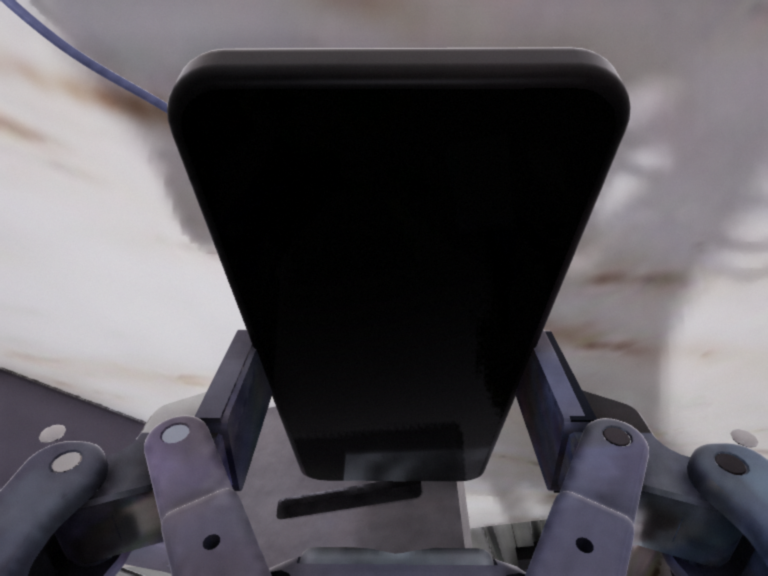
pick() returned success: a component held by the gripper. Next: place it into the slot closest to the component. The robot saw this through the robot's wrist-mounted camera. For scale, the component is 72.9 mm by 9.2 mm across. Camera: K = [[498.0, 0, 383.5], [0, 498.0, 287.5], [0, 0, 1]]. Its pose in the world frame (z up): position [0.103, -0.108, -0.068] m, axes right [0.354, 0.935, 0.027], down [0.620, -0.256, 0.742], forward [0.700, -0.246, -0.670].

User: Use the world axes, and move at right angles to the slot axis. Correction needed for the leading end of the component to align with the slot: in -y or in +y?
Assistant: -y
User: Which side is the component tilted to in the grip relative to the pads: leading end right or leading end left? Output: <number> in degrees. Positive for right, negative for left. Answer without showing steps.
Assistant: 0
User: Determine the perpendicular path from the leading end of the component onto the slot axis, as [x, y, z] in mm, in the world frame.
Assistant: [0.0, -32.0, -2.1]
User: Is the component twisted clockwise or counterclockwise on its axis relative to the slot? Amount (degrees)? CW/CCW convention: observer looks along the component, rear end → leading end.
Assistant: 2 degrees clockwise
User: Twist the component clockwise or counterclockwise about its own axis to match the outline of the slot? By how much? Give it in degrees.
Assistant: 2 degrees counterclockwise
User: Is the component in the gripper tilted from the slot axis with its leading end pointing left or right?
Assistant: left
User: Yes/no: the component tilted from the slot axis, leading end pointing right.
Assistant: no
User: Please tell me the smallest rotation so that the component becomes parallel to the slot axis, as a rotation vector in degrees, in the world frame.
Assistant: [0, -2, 20]
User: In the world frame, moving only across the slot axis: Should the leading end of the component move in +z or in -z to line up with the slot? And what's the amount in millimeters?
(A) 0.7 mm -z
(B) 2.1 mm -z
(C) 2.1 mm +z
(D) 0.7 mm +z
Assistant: B
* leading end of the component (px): [392, 471]
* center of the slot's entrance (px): [346, 498]
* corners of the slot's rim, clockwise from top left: [278, 498], [420, 474], [422, 497], [275, 520]
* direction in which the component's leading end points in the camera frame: [0.01, 0.64, 0.77]
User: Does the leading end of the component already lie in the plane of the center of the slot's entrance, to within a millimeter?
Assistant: no
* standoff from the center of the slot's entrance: 25.4 mm
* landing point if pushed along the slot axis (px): [411, 491]
